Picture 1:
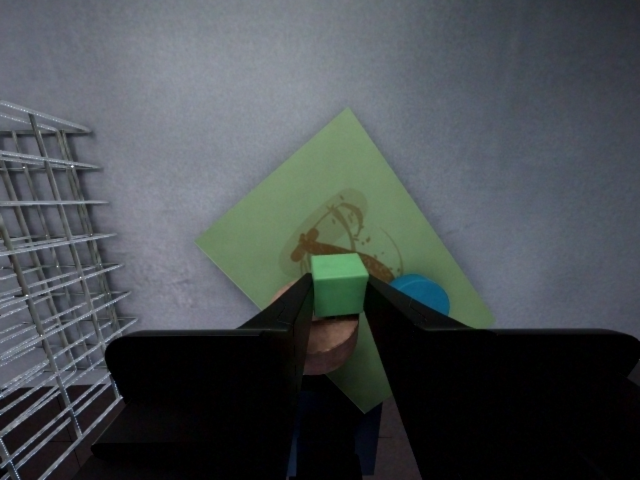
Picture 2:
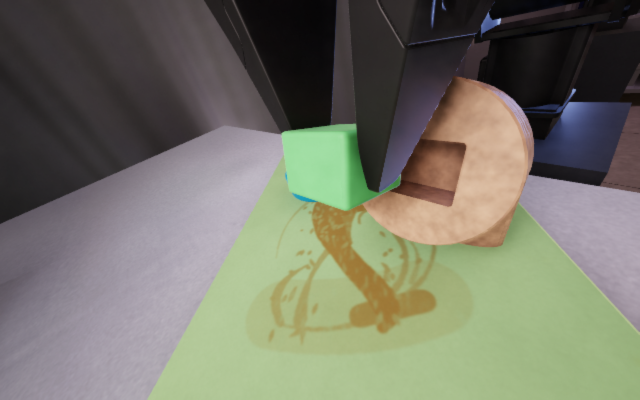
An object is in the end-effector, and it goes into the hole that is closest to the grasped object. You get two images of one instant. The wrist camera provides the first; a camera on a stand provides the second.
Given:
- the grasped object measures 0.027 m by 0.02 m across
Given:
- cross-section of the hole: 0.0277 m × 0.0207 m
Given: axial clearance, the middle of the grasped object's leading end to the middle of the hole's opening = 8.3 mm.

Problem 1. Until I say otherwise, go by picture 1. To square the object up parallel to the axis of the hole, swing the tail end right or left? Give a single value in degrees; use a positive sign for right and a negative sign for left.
-3

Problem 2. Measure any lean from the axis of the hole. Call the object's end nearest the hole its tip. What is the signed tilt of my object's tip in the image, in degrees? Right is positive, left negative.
-3°

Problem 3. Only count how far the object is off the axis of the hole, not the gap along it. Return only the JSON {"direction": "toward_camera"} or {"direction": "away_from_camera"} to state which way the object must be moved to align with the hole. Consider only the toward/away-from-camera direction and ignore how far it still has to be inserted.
{"direction": "away_from_camera"}

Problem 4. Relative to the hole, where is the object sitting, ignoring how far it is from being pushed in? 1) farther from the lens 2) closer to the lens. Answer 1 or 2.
2

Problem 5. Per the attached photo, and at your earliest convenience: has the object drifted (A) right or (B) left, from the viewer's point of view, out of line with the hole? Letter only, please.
A

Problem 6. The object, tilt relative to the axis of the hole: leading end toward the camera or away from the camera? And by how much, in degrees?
Toward, 1 deg

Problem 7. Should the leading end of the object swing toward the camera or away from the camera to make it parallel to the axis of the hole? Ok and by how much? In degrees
Away, 1 deg

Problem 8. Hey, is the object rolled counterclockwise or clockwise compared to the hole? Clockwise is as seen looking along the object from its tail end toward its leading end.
Counterclockwise

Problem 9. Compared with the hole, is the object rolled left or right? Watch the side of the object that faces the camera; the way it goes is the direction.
Right

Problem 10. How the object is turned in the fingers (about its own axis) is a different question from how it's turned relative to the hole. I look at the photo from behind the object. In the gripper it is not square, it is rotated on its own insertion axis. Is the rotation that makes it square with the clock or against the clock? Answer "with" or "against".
with

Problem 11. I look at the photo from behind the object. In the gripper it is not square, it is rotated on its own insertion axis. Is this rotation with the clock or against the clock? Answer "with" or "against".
against
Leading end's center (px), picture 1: [335, 302]
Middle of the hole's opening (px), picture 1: [312, 306]
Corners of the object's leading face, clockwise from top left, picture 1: [311, 291], [353, 288], [363, 313], [314, 318]
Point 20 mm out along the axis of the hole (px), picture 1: [310, 282]
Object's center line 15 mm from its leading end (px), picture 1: [337, 282]
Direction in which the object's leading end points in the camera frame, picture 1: [0.00, 0.88, 0.48]
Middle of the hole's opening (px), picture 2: [414, 169]
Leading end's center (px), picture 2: [368, 152]
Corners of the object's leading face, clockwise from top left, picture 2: [339, 124], [405, 121], [401, 186], [341, 174]
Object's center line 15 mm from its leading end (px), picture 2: [339, 160]
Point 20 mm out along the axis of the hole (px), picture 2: [385, 183]
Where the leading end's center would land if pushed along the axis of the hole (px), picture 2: [380, 149]
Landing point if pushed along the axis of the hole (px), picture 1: [336, 311]

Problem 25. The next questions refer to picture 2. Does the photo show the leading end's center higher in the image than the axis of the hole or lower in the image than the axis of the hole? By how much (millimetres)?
Higher, 11 mm

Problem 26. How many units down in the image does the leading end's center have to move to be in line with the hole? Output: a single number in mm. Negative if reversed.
11
